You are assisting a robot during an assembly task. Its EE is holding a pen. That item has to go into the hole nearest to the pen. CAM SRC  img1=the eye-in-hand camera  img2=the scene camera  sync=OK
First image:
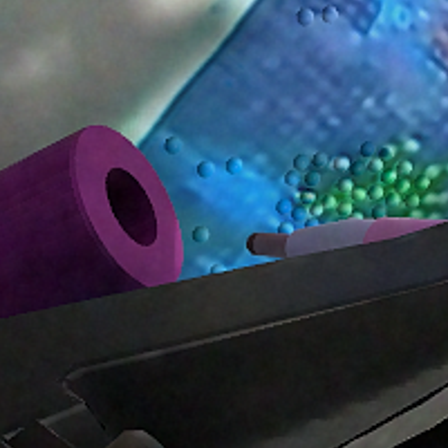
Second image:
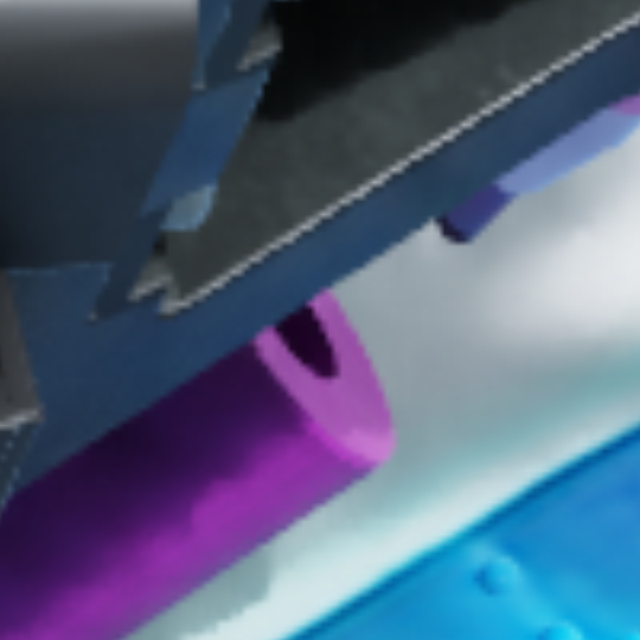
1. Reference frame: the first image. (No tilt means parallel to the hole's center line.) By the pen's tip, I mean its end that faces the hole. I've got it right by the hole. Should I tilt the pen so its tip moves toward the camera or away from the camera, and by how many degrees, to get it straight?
Tip toward the camera, 22°

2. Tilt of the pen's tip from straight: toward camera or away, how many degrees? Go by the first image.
Away, 22°

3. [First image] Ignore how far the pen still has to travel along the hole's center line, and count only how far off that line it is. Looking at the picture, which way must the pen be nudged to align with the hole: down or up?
Up

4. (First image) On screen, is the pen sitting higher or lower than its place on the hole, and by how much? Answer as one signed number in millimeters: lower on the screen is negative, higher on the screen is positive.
-9.1 mm

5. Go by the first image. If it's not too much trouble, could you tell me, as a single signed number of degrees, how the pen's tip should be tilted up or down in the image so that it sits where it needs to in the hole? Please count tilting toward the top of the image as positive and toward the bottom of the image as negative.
-20°

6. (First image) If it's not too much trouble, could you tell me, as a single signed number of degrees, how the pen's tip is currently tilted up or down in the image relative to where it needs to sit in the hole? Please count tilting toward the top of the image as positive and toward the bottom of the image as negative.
+20°

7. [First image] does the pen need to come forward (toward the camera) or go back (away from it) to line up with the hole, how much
back, 3.1 mm
